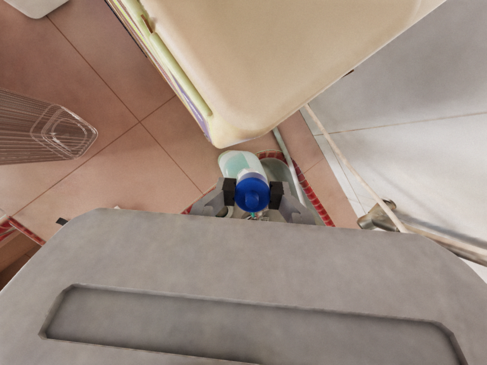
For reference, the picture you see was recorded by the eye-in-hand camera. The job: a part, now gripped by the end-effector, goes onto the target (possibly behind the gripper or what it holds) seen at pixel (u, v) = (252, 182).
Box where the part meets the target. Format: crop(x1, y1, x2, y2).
crop(200, 130, 300, 230)
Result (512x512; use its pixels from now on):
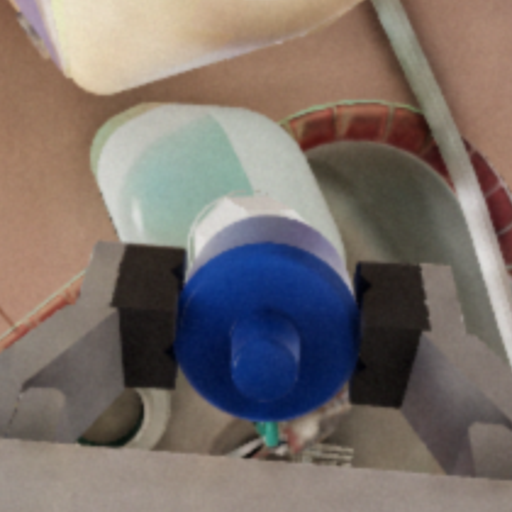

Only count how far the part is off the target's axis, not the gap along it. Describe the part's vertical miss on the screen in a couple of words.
Too far down

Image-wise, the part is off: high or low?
Low

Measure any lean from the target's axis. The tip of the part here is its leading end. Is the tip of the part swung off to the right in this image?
Yes.

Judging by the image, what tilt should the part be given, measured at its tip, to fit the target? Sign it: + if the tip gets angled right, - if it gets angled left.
-15°

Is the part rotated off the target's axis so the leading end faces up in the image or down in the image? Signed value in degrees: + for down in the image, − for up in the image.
-3

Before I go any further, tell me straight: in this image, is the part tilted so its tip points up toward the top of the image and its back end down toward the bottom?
Yes
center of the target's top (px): (270, 268)
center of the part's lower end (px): (268, 293)
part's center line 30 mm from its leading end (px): (265, 351)
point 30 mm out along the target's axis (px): (318, 307)
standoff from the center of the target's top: 7.0 mm
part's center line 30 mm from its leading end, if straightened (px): (319, 341)
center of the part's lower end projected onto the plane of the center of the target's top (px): (259, 284)
